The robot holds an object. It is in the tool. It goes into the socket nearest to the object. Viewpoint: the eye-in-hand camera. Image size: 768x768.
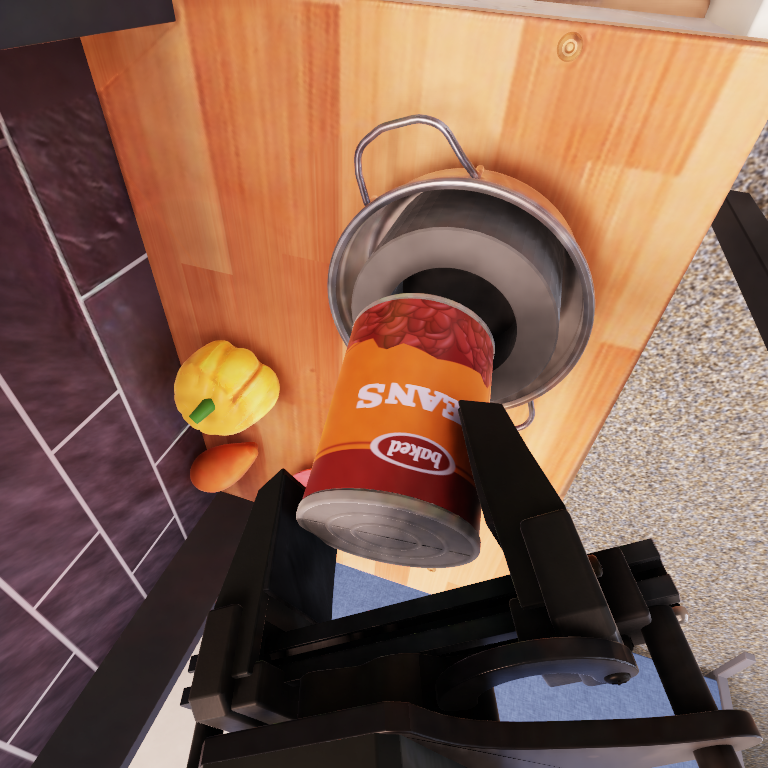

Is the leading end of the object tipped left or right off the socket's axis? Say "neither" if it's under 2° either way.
left

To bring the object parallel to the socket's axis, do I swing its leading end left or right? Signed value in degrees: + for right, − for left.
+9

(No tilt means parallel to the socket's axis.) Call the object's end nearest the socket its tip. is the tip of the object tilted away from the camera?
no

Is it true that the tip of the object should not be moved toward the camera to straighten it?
Yes

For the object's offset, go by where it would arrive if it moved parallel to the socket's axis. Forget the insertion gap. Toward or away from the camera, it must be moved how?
Away from the camera

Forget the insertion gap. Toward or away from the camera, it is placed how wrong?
Too much toward the camera
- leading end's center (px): (422, 344)
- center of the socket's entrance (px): (448, 328)
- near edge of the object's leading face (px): (442, 295)
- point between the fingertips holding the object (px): (393, 479)
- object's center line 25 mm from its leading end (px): (409, 411)
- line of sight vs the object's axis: 50°
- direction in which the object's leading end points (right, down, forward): [0.19, -0.80, 0.56]
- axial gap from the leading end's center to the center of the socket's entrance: 17.1 mm
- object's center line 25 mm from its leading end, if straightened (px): (399, 397)
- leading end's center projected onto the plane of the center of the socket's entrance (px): (434, 315)
